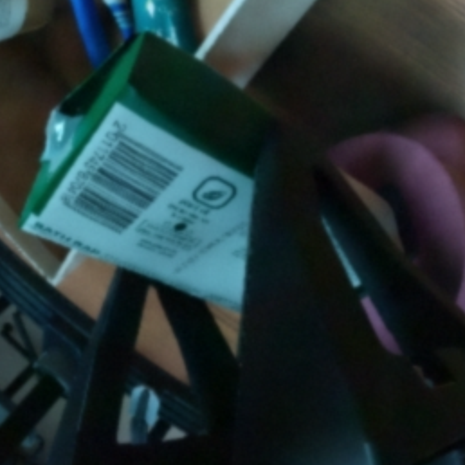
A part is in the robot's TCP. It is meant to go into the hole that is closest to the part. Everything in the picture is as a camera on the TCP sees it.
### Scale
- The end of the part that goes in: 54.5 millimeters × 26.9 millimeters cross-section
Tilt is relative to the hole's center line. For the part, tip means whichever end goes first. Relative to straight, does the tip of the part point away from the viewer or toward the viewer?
away
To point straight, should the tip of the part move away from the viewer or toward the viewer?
toward
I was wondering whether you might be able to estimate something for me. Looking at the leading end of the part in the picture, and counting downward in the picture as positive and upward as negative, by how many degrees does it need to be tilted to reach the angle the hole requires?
-4°
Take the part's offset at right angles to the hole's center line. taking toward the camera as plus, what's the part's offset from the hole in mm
+4 mm
